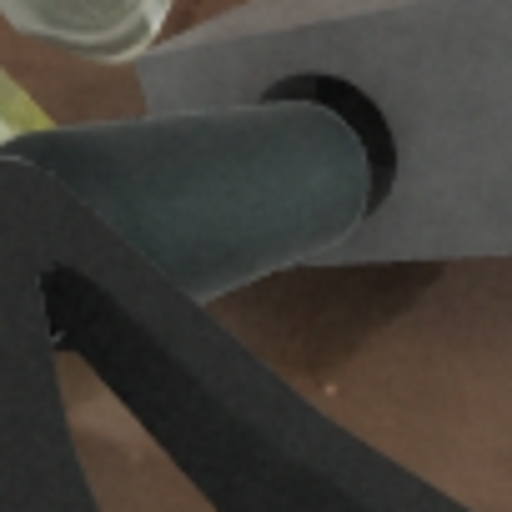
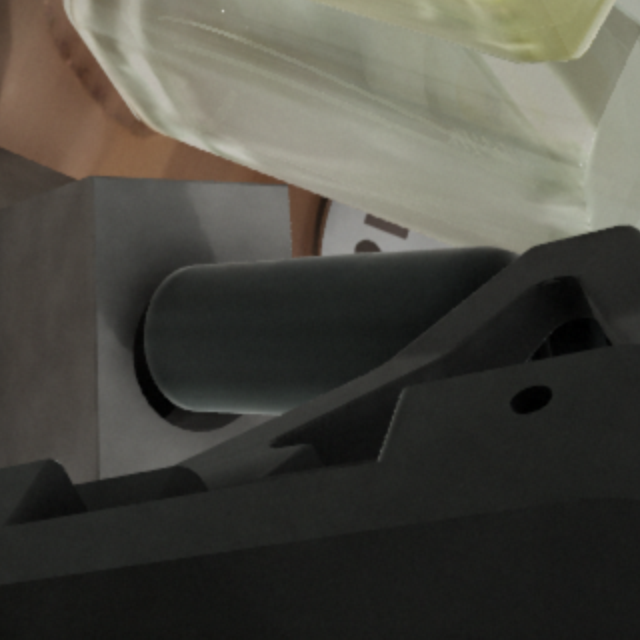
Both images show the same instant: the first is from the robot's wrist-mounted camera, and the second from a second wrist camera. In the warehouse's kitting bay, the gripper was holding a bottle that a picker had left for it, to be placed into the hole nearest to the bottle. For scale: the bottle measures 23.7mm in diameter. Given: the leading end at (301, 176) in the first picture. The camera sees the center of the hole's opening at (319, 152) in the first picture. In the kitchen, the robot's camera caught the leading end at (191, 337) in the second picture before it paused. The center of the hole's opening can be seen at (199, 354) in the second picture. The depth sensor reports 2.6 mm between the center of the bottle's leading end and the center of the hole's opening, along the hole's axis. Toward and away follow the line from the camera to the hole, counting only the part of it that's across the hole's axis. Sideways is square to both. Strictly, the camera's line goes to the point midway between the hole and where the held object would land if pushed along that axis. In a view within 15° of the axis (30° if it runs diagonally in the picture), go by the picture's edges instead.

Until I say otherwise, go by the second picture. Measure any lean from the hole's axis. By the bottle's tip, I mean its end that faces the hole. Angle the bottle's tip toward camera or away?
away

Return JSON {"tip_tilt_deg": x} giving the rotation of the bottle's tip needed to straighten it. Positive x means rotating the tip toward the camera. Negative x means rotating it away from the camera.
{"tip_tilt_deg": -14}

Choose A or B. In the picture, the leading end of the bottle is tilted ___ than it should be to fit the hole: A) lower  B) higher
B

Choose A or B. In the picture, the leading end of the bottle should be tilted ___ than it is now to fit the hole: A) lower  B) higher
A

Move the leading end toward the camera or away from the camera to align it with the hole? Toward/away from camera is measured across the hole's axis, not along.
away

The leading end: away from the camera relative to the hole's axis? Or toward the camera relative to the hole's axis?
toward

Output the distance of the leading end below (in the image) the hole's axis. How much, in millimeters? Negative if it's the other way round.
-2.9
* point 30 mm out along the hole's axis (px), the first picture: (228, 228)
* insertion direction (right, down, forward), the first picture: [0.47, -0.38, 0.79]
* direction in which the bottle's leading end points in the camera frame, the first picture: [0.49, -0.14, 0.86]
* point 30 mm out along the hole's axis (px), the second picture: (294, 346)
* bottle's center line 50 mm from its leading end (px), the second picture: (429, 334)
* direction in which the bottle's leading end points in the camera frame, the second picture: [-0.65, 0.19, 0.73]
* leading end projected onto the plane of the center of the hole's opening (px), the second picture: (184, 338)
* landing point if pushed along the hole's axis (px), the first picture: (308, 171)

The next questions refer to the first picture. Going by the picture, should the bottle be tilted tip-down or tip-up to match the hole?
tip-up
